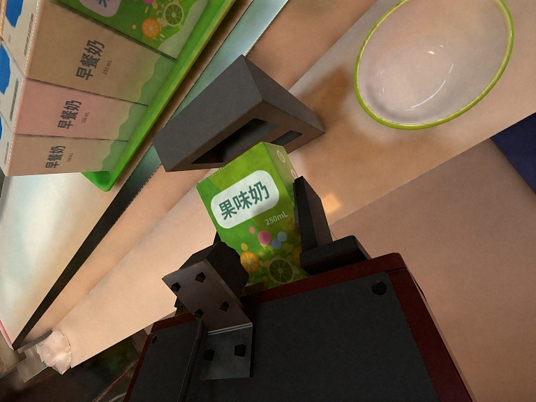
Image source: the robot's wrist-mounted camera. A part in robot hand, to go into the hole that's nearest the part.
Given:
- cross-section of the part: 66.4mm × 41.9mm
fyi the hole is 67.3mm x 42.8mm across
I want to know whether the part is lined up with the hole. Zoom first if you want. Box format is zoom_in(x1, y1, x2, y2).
zoom_in(80, 90, 340, 350)
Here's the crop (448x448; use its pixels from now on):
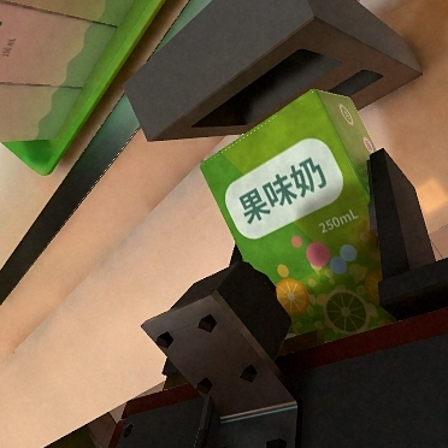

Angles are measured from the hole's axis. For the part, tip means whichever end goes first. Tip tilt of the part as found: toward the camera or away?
As found, the tip is tilted 2° away from the camera.

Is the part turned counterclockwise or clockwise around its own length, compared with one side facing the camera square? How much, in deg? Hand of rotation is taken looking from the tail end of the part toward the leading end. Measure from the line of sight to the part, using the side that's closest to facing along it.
Counterclockwise, 28 degrees

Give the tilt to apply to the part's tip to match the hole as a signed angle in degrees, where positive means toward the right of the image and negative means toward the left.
+2°

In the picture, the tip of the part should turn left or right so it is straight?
right

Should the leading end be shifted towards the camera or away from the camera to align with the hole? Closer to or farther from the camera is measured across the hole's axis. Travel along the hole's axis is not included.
Away

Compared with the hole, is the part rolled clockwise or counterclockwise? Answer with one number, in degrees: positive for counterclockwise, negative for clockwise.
-3

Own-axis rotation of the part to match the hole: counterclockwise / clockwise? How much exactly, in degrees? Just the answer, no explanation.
Counterclockwise, 3 degrees

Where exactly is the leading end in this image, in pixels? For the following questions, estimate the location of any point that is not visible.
(275, 129)

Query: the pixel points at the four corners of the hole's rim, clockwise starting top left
(188, 128), (301, 47), (344, 61), (246, 125)

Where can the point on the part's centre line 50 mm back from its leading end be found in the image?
(323, 227)

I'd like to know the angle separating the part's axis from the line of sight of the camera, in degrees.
76 degrees

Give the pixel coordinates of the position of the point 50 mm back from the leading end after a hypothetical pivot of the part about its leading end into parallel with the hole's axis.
(321, 228)

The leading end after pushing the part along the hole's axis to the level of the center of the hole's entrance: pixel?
(260, 94)

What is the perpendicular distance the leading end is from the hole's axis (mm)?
5.7 mm
